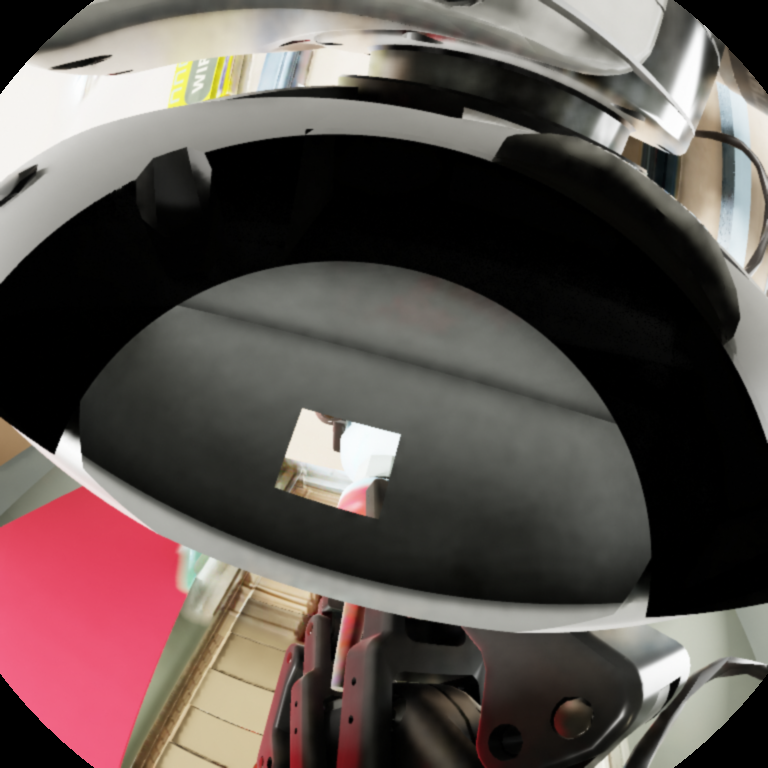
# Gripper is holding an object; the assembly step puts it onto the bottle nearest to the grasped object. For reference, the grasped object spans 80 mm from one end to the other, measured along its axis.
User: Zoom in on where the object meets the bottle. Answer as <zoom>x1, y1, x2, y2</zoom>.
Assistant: <zoom>140, 370, 480, 710</zoom>
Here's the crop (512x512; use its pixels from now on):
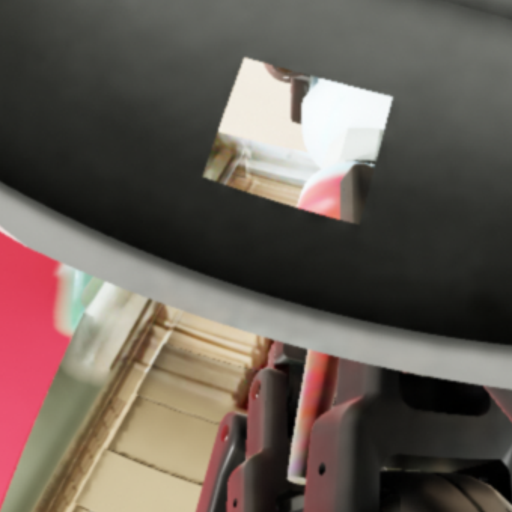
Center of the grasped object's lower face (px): (353, 206)
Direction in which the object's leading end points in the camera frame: [0.09, -0.30, 0.95]
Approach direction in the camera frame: [0.14, -0.41, 0.90]
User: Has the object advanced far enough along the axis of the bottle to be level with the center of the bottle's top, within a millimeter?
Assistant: No
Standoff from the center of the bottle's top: 9 mm
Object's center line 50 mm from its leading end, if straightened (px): (316, 363)
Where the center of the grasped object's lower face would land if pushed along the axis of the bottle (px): (358, 185)
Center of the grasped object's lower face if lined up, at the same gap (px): (355, 211)
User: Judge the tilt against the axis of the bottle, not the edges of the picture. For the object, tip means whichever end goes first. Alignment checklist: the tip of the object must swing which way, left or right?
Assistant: right
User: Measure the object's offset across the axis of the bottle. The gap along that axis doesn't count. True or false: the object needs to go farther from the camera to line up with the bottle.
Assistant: True
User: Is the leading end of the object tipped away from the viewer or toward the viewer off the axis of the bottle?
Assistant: Away
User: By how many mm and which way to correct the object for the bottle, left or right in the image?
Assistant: 1 mm right
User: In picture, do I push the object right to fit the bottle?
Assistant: Yes
